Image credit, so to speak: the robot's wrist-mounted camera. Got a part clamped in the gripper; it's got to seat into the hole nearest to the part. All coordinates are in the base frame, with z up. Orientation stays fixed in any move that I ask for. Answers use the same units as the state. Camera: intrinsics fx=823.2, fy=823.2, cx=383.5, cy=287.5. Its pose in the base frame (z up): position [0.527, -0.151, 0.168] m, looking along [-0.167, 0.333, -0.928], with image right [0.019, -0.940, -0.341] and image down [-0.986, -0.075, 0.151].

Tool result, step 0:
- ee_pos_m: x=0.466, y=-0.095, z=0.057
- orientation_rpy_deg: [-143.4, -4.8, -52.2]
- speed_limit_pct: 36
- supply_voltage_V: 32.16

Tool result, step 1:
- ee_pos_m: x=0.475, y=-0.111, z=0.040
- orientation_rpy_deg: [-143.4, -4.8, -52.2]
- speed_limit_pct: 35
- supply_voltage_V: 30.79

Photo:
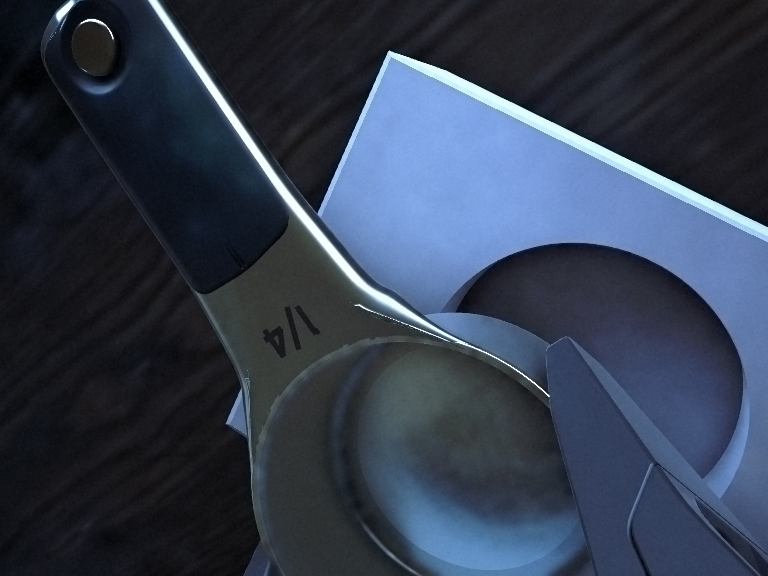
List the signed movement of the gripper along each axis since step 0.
x=0.009, y=-0.016, z=-0.017
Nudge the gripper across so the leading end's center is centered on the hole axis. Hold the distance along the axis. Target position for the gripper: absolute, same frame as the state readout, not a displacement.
x=0.485, y=-0.128, z=0.040
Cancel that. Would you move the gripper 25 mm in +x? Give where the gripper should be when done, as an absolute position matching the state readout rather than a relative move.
x=0.500, y=-0.111, z=0.040
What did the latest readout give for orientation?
[-143.4, -4.8, -52.2]
